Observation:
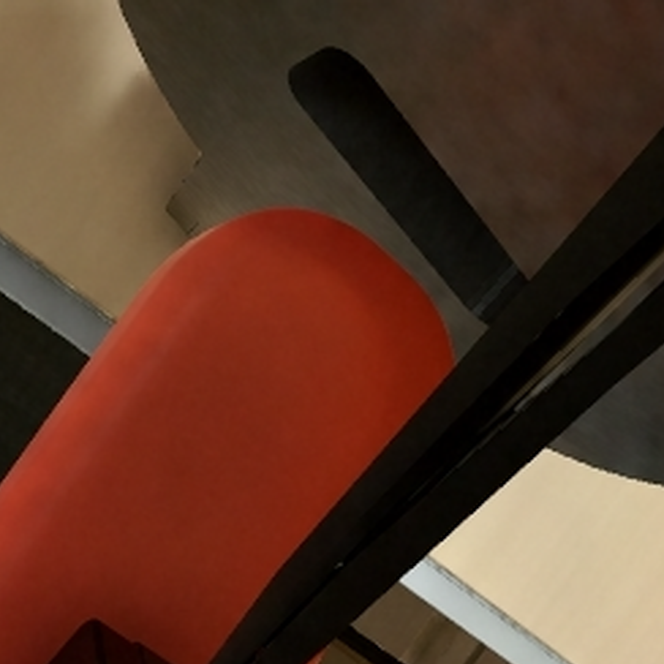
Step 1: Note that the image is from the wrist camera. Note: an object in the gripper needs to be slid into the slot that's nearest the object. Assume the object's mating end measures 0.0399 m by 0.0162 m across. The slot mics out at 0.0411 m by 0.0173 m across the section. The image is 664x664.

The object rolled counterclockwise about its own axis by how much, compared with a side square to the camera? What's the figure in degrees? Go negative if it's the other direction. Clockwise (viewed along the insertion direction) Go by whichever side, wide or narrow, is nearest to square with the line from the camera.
-19.1

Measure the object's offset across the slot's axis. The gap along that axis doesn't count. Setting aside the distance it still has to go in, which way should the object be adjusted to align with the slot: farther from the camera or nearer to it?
Farther

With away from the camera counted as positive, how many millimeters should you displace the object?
5.4 mm

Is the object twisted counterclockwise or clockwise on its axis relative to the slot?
counterclockwise

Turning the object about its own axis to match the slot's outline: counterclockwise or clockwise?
clockwise

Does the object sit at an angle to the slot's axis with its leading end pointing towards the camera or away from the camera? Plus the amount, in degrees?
1.3° away

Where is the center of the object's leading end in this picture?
(370, 261)

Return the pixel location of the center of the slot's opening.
(423, 205)

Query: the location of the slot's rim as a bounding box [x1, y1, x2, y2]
[289, 46, 554, 331]

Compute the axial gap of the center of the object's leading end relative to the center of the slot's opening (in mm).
10.5

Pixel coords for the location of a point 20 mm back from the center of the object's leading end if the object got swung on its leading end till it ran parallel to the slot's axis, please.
(250, 403)

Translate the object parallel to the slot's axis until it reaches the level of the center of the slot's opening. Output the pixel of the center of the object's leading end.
(434, 185)
